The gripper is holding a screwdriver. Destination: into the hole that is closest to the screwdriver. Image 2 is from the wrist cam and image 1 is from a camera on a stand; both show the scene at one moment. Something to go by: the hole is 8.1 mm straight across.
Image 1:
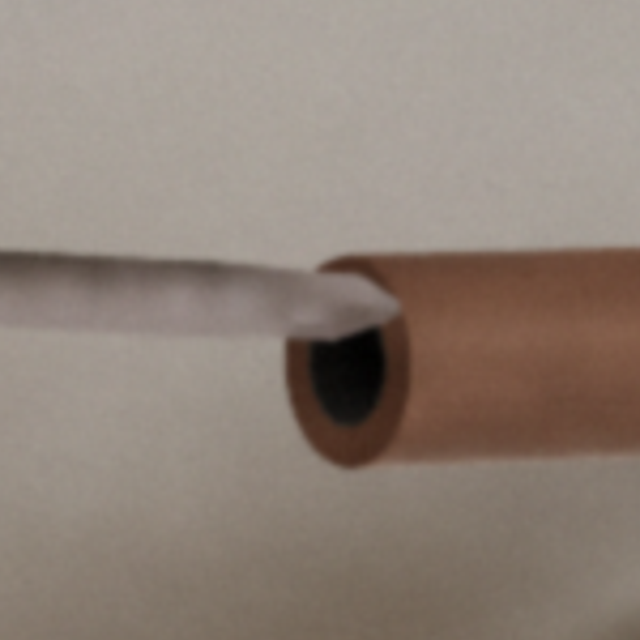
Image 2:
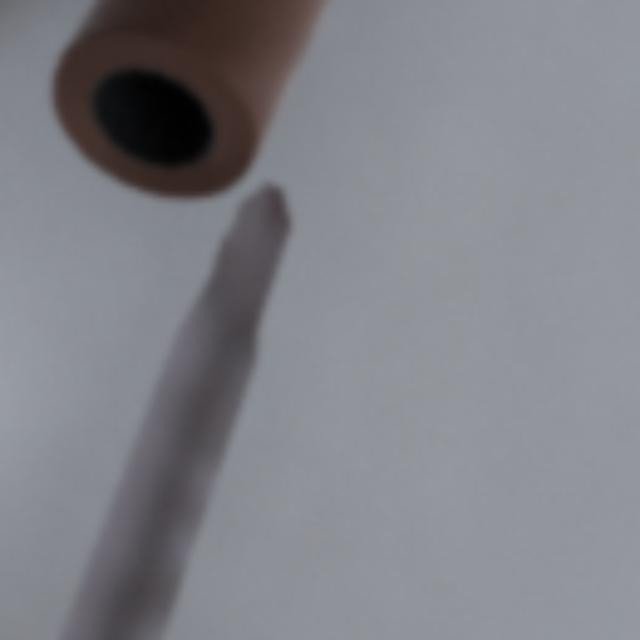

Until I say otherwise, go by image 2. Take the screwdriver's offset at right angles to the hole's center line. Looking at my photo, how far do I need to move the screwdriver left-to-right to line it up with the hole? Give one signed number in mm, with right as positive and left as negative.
-8.8 mm
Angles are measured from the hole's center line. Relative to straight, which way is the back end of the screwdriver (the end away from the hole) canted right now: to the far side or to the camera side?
Camera side
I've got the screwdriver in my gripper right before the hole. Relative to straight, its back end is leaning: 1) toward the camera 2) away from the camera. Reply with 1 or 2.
1
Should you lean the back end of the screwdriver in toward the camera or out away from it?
away
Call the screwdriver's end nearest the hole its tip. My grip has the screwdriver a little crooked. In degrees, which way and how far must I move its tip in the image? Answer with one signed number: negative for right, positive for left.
-3°
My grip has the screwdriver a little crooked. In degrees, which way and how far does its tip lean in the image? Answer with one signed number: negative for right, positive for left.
3°
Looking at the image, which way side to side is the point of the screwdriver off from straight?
Left
